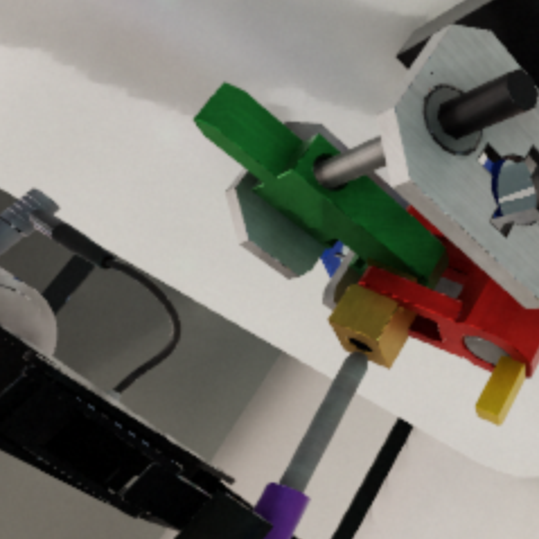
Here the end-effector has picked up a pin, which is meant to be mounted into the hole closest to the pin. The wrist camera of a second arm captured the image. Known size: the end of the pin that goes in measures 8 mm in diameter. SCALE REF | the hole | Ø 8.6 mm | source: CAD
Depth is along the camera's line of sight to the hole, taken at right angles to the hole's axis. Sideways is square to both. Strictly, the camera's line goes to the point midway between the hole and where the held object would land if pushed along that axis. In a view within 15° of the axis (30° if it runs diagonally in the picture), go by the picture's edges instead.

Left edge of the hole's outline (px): (347, 338)
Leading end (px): (361, 354)
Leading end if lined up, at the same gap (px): (355, 352)
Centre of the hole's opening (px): (359, 345)
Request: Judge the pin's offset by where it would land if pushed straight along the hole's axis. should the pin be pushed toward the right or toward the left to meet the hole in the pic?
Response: toward the left
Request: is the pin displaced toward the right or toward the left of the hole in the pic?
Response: toward the right
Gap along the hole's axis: 2.9 mm
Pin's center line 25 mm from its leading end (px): (328, 417)
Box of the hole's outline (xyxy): [347, 338, 371, 352]
